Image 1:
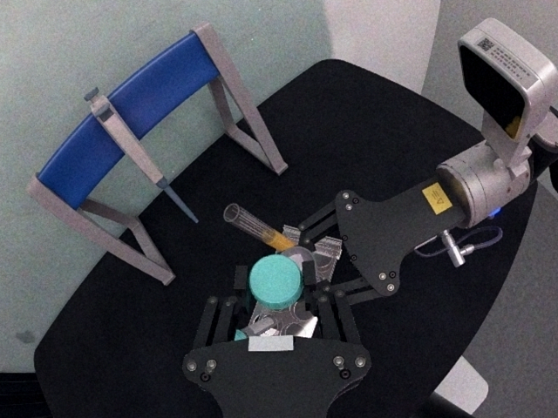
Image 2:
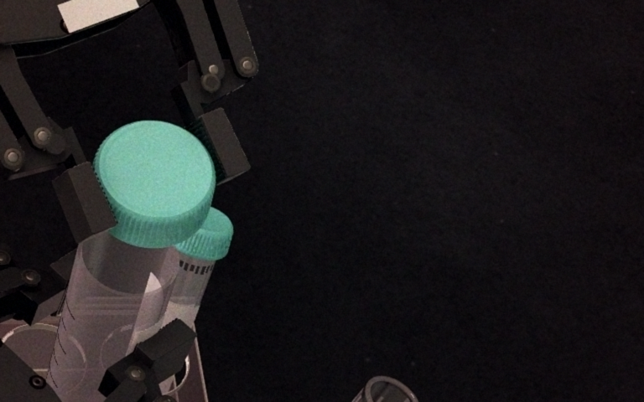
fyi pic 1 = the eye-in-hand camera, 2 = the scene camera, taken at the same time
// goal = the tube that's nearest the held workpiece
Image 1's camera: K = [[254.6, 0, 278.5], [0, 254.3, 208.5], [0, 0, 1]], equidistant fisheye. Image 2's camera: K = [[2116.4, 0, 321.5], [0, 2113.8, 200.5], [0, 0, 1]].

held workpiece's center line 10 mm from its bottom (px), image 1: (275, 280)
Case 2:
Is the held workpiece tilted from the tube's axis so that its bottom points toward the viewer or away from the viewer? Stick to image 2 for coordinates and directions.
away
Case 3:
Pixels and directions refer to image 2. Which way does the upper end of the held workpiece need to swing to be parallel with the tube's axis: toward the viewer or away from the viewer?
away
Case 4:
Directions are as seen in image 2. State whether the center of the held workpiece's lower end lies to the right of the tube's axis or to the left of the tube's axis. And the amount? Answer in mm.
right, 0.9 mm
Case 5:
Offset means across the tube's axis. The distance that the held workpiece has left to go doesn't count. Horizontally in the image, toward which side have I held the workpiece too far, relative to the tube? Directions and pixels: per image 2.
The right.
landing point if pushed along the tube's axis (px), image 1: (278, 285)
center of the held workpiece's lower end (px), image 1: (277, 284)
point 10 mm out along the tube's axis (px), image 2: (135, 232)
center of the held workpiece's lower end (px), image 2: (149, 195)
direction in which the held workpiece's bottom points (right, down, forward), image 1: [0.08, 0.52, 0.85]
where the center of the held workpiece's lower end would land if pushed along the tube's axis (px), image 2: (145, 208)
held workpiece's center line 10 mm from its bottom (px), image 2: (154, 176)
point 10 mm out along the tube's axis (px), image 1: (293, 262)
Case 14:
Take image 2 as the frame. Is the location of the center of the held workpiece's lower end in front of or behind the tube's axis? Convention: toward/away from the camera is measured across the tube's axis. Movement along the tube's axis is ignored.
behind
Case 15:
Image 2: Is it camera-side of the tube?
No.
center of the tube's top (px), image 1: (295, 265)
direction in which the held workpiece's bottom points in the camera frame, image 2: [-0.20, 0.52, 0.83]
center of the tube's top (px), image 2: (129, 255)
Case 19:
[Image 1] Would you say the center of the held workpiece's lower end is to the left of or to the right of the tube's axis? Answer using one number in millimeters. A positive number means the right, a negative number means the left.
-12.0
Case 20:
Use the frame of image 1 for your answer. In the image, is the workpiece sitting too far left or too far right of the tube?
Left
